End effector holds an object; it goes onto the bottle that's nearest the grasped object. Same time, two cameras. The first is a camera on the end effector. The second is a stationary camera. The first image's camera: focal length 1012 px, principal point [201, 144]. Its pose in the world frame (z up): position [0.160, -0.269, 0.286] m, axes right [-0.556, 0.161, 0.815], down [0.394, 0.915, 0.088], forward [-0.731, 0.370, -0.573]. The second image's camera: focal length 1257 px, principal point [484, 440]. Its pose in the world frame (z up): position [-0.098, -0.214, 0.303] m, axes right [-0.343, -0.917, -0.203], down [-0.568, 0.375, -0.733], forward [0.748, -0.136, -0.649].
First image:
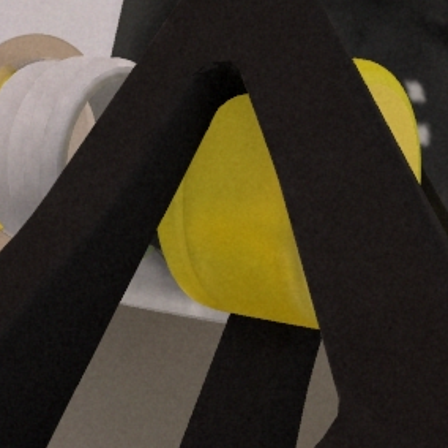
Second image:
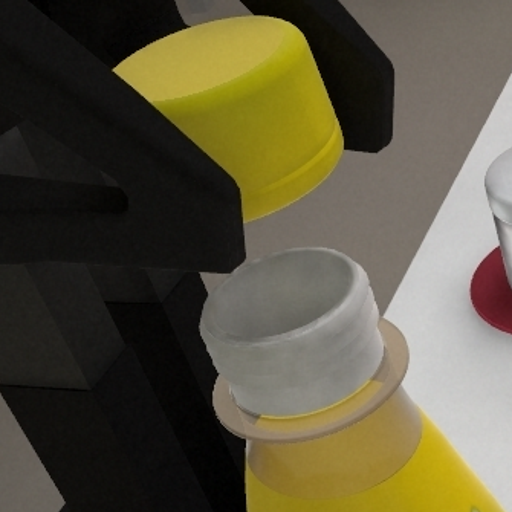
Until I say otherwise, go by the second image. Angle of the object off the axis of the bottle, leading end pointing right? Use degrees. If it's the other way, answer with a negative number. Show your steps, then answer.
Leading end at [241, 174]
10 mm back along its center line: [217, 111]
If it were straight, that would be at [217, 112]
The difference has a component of 0.7 px left
At about 7.25 px/mm, that's 0.7 / 7.25 = 0.1 mm
Its back end leans asin(0.1 / 10) = 1° that way, so its leading end points right
Answer: +1

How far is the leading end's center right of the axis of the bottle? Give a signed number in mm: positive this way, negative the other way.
+0.9

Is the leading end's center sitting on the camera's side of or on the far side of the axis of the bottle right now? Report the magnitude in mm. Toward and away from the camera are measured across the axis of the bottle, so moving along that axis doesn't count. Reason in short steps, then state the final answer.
The second image: leading end at [241, 174], bottle at [280, 293]
The first image: leading end at [234, 177], bottle at [122, 160]
Let g be the gap along the axis, d the offset away from the second image's camera, and s the offset to the right in the second image
s ≈ 0.9 mm
In the second image it looks 17.7 mm out along the axis: 0.85 g + 0.52 d = 17.7
In the first image it looks 13.4 mm out along the axis: 0.77 g - 0.57 d - 0.28 s = 13.4
Solving: g = 19.4 mm, d = 2.3 mm
Answer: Far side, 2.3 mm
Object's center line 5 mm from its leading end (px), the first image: [269, 182]
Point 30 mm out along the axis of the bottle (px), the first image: [323, 186]
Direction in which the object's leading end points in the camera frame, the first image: [-0.80, -0.11, 0.59]
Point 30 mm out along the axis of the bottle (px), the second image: [212, 116]
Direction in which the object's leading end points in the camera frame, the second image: [0.22, 0.75, 0.63]
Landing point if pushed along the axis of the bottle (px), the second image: [282, 284]
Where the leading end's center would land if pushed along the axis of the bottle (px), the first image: [110, 161]

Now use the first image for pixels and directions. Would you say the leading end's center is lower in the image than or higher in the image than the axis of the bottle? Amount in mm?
Lower, 0.2 mm

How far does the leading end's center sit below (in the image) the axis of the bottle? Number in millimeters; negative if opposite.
+0.2
